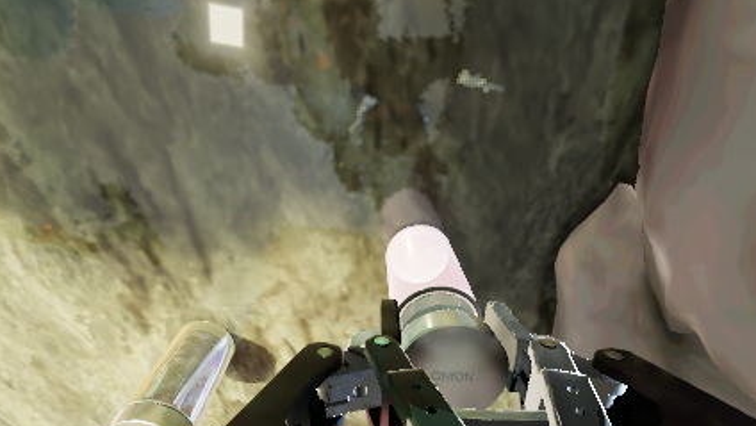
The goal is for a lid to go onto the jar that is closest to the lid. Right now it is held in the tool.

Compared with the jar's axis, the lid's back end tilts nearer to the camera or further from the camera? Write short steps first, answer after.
If it were straight, the lid would be seen about 43° from end-on
It's seen about 34° from end-on
Its back end leans 43 - 34 = 9° nearer to the camera, so its leading end points further from the camera
Answer: nearer
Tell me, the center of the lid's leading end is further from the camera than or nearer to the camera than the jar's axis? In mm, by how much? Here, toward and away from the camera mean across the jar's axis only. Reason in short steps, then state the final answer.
Leading end at (445, 357), jar at (440, 338)
Gap along the axis ≈ 18.6 mm
Pushed straight on, it lands at (438, 329)
Its miss has a component of 8.9 px nearer to the camera
Scale that way ≈ 1.73 px/mm
Offset = 8.9 / 1.73 = 5.1 mm
Answer: nearer, 5.1 mm
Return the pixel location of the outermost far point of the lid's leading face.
(457, 399)
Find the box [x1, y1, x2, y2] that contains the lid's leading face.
[392, 309, 499, 401]
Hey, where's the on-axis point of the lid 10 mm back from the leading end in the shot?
(450, 371)
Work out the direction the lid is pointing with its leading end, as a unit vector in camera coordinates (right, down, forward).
[0.01, -0.35, 0.94]
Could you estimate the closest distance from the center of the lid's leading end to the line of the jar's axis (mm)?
5.2 mm
